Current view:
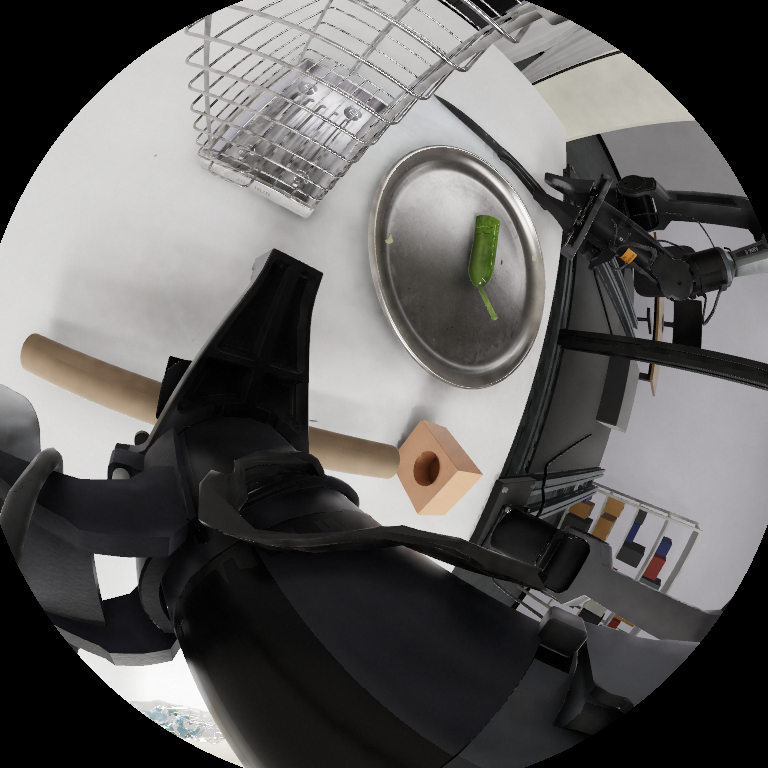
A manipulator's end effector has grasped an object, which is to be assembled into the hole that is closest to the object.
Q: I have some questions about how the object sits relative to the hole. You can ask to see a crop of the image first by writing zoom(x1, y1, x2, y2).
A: zoom(300, 360, 520, 580)
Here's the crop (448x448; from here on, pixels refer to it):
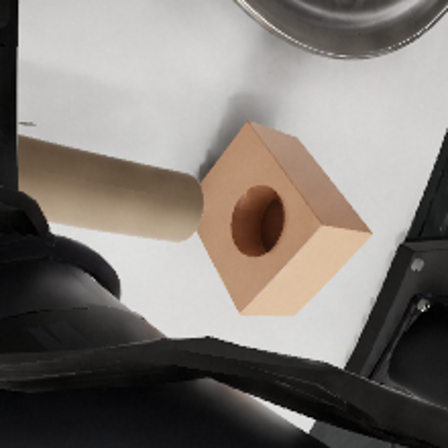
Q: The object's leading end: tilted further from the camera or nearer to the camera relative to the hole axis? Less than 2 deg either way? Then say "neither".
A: Nearer
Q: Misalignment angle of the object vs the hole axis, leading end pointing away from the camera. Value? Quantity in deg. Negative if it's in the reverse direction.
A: -5
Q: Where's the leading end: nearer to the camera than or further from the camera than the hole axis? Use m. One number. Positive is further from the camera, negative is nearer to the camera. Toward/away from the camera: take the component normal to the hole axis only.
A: +0.0035
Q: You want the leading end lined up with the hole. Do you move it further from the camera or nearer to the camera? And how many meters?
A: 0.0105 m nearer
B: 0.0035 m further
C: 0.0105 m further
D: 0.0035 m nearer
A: D
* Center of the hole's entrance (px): (256, 220)
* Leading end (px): (186, 208)
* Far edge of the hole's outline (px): (231, 216)
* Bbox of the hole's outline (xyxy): [230, 184, 284, 257]
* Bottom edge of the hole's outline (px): (249, 257)
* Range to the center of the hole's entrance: 23.2 cm
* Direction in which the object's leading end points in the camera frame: [0.84, 0.28, 0.47]
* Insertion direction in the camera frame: [0.78, 0.32, 0.53]
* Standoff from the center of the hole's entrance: 0.0333 m
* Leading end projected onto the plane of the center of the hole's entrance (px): (250, 221)
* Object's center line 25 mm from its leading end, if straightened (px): (130, 196)
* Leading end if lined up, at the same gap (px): (192, 208)
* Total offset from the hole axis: 0.0035 m
